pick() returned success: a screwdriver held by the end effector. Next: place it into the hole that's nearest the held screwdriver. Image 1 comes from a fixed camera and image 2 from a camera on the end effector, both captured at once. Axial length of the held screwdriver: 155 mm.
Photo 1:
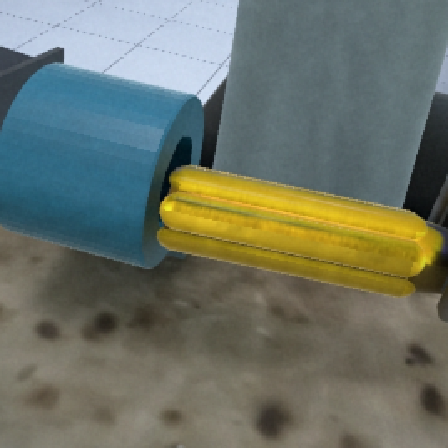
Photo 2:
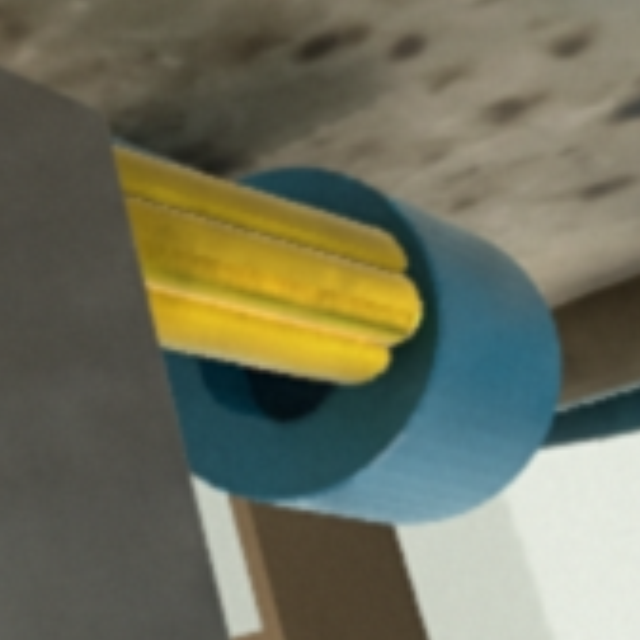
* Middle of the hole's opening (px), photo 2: (272, 330)
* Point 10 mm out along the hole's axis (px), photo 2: (223, 315)
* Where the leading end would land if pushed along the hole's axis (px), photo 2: (362, 310)
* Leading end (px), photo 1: (166, 203)
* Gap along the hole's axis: 2 mm
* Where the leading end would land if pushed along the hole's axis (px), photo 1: (158, 201)

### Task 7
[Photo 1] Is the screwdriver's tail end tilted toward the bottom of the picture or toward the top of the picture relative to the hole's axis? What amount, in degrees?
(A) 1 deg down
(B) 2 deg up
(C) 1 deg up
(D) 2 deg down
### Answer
B

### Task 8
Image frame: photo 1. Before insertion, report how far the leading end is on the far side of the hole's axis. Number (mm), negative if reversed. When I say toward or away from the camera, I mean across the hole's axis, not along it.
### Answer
-9

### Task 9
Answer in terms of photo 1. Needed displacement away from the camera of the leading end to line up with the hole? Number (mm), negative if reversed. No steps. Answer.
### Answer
9
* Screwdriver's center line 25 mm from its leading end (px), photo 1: (292, 230)
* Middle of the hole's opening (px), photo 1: (176, 181)
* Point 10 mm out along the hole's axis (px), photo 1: (222, 193)
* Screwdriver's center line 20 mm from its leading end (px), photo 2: (233, 275)

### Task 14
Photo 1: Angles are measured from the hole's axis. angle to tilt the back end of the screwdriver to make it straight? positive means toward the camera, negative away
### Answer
+6°

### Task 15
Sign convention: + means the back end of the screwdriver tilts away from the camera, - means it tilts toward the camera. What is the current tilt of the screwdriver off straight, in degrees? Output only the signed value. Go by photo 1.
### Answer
+6
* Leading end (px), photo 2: (355, 307)
